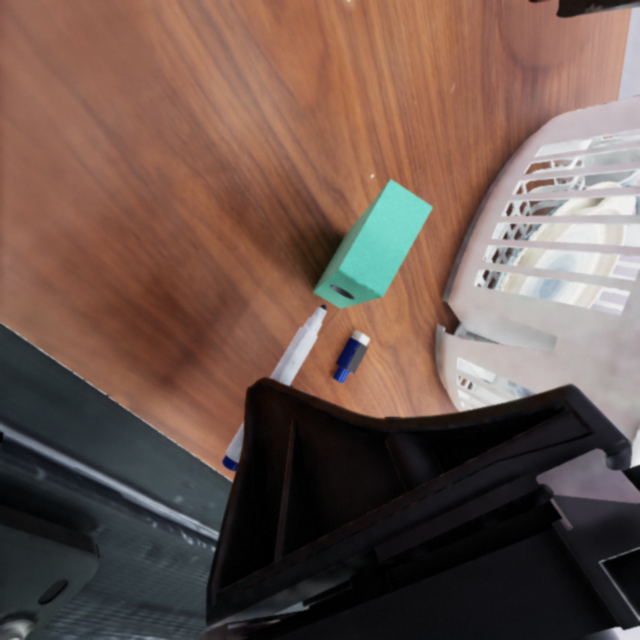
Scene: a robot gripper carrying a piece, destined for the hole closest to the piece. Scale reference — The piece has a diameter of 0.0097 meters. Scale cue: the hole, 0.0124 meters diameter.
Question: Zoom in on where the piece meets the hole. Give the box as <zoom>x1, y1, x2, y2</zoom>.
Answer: <zoom>250, 240, 380, 370</zoom>
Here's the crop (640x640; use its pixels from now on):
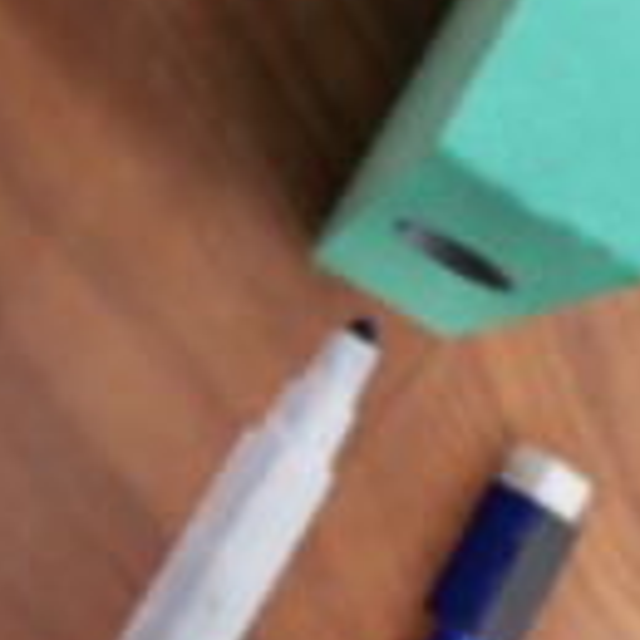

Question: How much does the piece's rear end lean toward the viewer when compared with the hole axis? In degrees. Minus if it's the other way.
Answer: 4

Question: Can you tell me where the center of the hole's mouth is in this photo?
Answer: [454, 257]

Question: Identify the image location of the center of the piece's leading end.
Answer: [368, 321]

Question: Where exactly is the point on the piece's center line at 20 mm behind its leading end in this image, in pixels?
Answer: [264, 495]

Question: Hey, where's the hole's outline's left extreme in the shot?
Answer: [401, 227]

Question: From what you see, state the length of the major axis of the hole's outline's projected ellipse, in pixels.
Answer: 122 px

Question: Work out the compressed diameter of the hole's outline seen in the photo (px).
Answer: 25 px

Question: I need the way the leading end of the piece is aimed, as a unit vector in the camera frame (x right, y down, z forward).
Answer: [0.50, -0.85, 0.16]

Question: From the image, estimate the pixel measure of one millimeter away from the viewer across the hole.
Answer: 2.0

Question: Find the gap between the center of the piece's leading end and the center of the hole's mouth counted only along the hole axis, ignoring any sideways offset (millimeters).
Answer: 10.8 mm

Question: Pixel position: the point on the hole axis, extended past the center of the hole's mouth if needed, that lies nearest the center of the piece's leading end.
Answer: [402, 348]

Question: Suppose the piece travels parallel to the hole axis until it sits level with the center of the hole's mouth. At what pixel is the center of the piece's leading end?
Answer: [421, 227]
